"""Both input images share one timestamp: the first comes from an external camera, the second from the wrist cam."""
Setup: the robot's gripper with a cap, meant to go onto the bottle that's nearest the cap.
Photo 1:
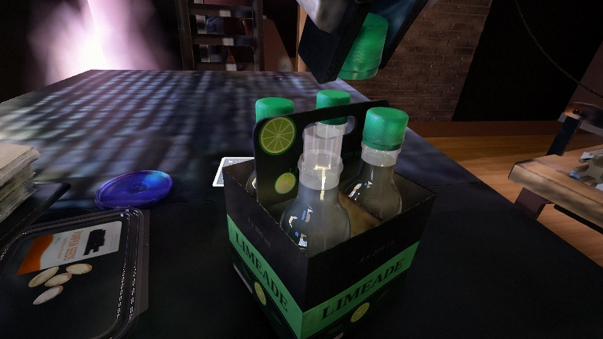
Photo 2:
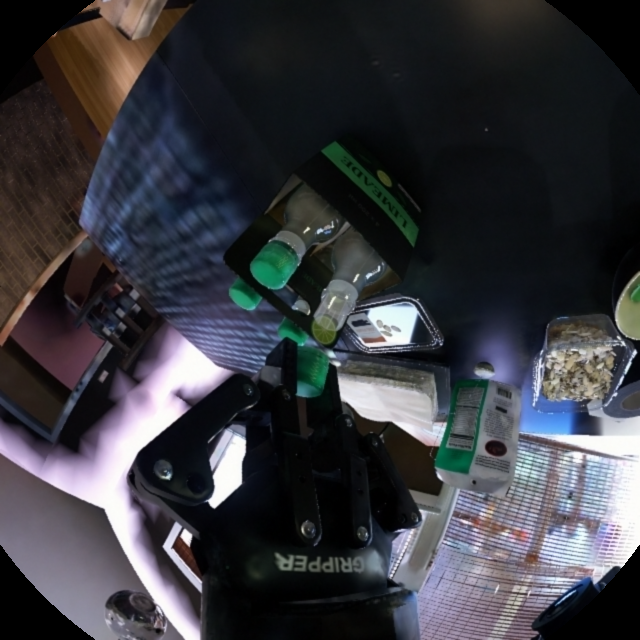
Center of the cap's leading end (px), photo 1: (349,68)
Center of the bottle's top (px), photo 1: (323,132)
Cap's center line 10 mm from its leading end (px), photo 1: (352,45)
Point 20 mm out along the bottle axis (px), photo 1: (326,94)
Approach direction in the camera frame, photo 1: [-0.04, 0.87, 0.50]
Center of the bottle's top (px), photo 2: (327,321)
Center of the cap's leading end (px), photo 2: (308,357)
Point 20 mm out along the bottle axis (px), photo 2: (315,345)
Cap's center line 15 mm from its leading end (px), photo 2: (302,379)
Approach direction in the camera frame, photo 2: [0.41, -0.76, 0.50]
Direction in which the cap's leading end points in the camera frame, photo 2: [0.20, -0.78, 0.59]
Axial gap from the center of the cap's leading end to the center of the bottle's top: 33.4 mm
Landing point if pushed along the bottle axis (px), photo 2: (330,314)
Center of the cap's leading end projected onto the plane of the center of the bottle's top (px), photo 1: (340,136)
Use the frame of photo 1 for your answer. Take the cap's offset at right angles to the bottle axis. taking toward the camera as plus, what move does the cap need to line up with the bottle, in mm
-3.3 mm
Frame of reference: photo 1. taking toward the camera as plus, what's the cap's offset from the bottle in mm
+3.3 mm
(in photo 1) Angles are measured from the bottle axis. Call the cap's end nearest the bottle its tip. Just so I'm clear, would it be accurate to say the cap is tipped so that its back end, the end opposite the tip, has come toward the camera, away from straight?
Yes
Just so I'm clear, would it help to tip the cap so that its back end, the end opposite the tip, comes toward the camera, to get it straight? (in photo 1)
No
